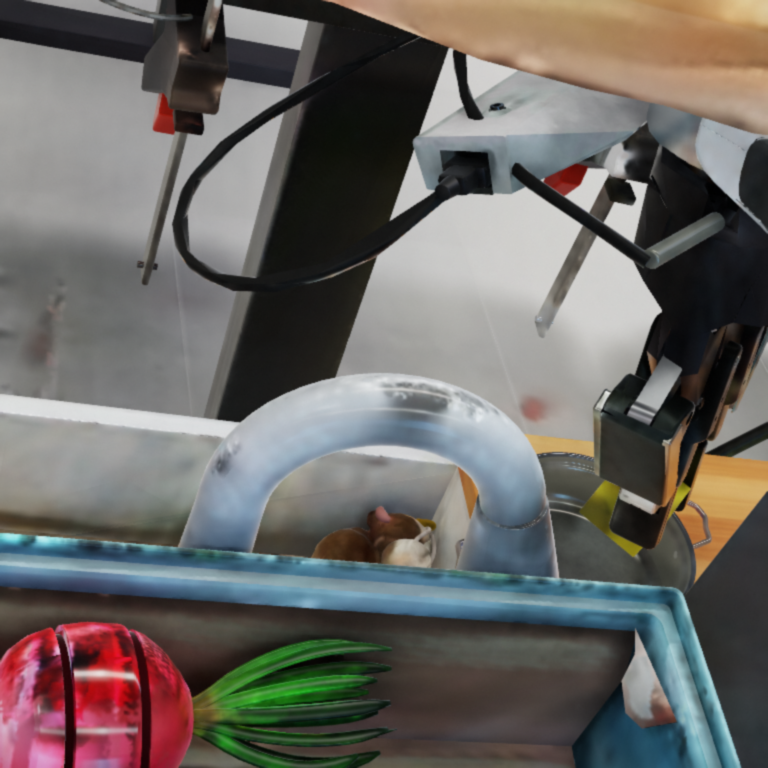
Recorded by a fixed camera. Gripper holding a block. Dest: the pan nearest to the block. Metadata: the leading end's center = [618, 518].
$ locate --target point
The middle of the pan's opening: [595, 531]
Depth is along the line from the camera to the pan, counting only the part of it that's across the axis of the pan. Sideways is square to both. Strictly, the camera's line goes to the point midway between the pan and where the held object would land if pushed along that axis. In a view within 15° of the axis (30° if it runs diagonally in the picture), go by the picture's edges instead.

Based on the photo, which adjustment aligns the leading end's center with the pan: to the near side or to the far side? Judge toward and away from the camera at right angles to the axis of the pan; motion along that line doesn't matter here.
far side
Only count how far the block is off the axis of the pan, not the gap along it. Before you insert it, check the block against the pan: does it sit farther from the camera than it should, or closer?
Closer
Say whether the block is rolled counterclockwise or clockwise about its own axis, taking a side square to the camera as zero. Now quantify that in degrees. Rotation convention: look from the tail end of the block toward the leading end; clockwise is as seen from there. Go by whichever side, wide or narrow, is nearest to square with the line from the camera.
2° counterclockwise
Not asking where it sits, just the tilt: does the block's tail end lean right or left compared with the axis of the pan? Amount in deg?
7° right
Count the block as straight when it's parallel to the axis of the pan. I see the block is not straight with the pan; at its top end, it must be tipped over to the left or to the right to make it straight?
It must be tipped to the left.
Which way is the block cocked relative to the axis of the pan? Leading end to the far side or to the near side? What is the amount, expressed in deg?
0°
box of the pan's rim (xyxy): [496, 454, 692, 617]
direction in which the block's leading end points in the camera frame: [-0.39, 0.64, 0.67]
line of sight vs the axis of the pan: 48°
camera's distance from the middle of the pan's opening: 63.2 cm
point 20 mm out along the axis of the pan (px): [612, 503]
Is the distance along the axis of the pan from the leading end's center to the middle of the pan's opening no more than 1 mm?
no
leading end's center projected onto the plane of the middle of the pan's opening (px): [602, 545]
